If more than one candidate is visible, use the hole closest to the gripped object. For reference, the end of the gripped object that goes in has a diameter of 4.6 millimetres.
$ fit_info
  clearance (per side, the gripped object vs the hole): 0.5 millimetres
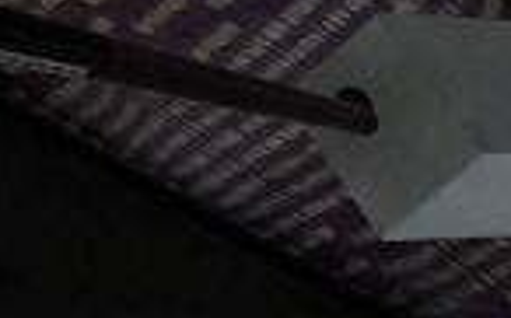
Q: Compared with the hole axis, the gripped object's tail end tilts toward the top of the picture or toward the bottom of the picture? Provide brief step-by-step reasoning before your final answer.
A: Leading end at (370, 123)
50 mm back along its center line: (104, 58)
If it were straight, that would be at (41, 119)
The difference has a component of 60.4 px toward the top of the picture
At about 9.83 px/mm, that's 60.4 / 9.83 = 6.1 mm
Its tail end leans asin(6.1 / 50) = 7° that way, so its leading end points toward the bottom of the picture
Answer: Up

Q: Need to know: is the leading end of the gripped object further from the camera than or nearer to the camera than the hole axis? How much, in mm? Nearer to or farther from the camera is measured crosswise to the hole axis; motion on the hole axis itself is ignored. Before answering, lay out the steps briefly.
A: Leading end at (370, 123), hole at (352, 110)
Gap along the axis ≈ 4.4 mm
Pushed straight in, it lands at (395, 123)
Its miss has a component of 41.3 px nearer to the camera
Scale that way ≈ 7.11 px/mm
Offset = 41.3 / 7.11 = 5.8 mm
Answer: 5.8 mm nearer

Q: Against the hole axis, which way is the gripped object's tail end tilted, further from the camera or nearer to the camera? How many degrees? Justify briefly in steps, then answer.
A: Leading end at (370, 123)
50 mm back along its center line: (104, 58)
If it were straight, that would be at (41, 119)
The difference has a component of 57.8 px nearer to the camera
At about 6.61 px/mm, that's 57.8 / 6.61 = 8.7 mm
Its tail end leans asin(8.7 / 50) = 10° that way, so its leading end points further from the camera
Answer: 10° nearer

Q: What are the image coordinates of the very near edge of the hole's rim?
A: (372, 110)

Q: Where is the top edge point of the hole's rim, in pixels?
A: (350, 88)

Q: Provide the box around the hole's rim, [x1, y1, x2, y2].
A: [334, 88, 372, 133]

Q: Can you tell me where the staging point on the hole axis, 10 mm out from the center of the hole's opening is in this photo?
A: (295, 109)
